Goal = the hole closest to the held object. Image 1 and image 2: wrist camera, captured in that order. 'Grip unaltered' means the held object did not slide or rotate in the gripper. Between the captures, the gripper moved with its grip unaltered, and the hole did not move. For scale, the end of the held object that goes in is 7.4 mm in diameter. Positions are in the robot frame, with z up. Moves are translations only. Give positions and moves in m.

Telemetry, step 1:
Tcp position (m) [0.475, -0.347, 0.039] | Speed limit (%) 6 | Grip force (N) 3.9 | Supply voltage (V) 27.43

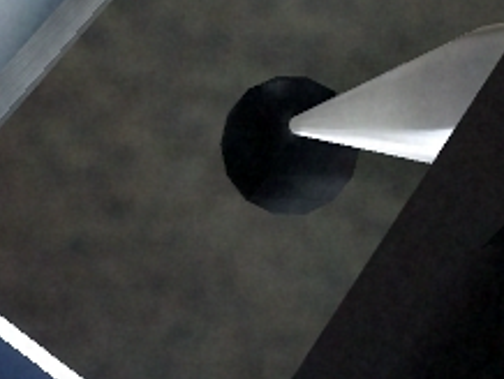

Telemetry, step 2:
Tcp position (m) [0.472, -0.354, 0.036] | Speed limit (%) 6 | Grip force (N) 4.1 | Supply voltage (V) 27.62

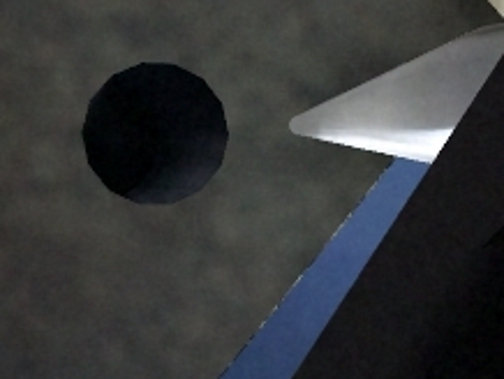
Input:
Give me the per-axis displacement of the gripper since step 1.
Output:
[-0.003, -0.007, -0.003]
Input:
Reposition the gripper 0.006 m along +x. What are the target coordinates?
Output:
[0.478, -0.354, 0.036]
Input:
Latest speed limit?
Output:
6%
